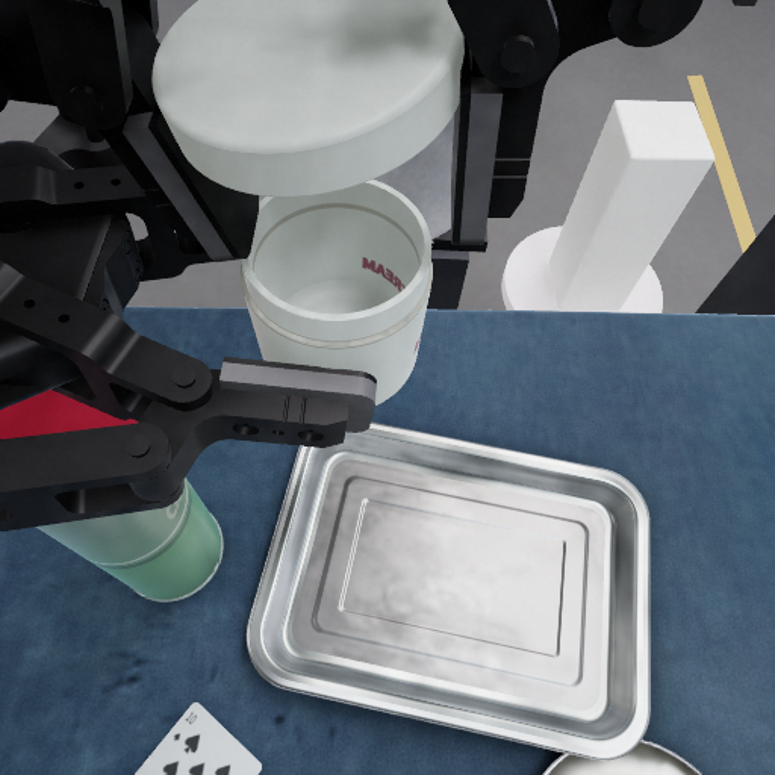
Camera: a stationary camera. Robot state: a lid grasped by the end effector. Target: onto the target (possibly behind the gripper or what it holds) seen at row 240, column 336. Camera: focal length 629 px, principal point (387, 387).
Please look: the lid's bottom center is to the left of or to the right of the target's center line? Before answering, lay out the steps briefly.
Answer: Bottom at (317, 91), target at (336, 240)
Gap along the axis ≈ 39.1 mm
Pushed straight on, it lands at (326, 239)
Its miss has a component of 9.7 px left
Scale that way ≈ 4.27 px/mm
Offset = 9.7 / 4.27 = 2.3 mm
So: Left
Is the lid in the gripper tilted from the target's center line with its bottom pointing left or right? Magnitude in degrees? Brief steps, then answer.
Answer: Bottom at (317, 91)
10 mm back along its center line: (303, 37)
If it were straight, that would be at (314, 37)
The difference has a component of 10.8 px left
At about 6.02 px/mm, that's 10.8 / 6.02 = 1.8 mm
Its top leans asin(1.8 / 10) = 10° that way, so its bottom points right
So: Right, 10°
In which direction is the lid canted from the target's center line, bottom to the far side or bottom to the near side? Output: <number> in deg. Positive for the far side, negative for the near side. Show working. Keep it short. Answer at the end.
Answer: If it were straight, the lid would be seen about 54° from end-on
It's seen about 56° from end-on
Its top leans 56 - 54 = 2° to the far side, so its bottom points to the near side
So: -2
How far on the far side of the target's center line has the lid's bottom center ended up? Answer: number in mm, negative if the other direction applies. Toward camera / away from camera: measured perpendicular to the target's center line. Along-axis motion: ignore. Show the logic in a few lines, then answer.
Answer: Bottom at (317, 91), target at (336, 240)
Gap along the axis ≈ 39.1 mm
Pushed straight on, it lands at (326, 239)
Its miss has a component of 2.0 px to the far side
Scale that way ≈ 3.26 px/mm
Offset = 2.0 / 3.26 = 0.6 mm
So: 0.6
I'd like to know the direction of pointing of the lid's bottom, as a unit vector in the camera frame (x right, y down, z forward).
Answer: [0.14, 0.48, 0.86]
